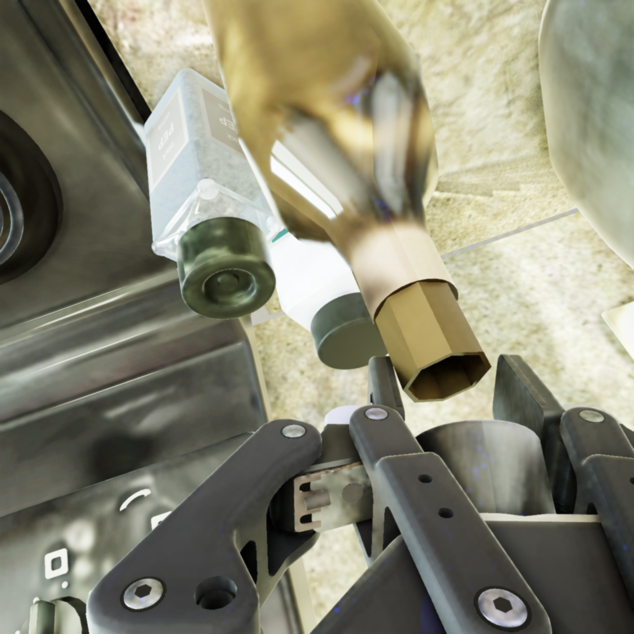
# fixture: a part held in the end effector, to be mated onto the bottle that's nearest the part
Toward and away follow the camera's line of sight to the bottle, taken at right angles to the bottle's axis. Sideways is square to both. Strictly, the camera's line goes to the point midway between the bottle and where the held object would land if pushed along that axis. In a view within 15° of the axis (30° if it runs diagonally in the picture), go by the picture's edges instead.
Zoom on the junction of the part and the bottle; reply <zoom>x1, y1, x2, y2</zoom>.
<zoom>334, 220, 634, 520</zoom>
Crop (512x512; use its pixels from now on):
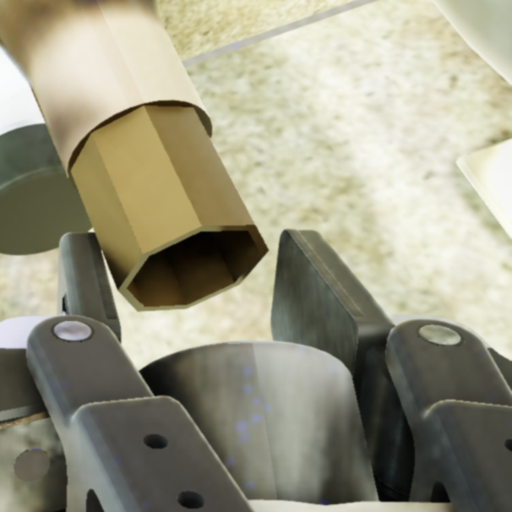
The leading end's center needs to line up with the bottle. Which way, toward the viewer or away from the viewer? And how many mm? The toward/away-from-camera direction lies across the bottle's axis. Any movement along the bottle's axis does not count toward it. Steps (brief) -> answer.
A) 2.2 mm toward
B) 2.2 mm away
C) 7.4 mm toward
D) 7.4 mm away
Leading end at (234, 380), bottle at (194, 270)
Gap along the axis ≈ 22.1 mm
Pushed straight on, it lands at (177, 253)
Its miss has a component of 22.0 px toward the viewer
Scale that way ≈ 2.97 px/mm
Offset = 22.0 / 2.97 = 7.4 mm
=> D
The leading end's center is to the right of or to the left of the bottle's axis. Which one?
Left
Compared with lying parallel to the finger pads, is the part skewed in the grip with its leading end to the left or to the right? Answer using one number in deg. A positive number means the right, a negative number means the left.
0
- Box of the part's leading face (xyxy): [125, 335, 349, 417]
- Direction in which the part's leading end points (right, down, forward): [0.02, -0.83, 0.56]
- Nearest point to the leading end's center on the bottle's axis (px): (250, 393)
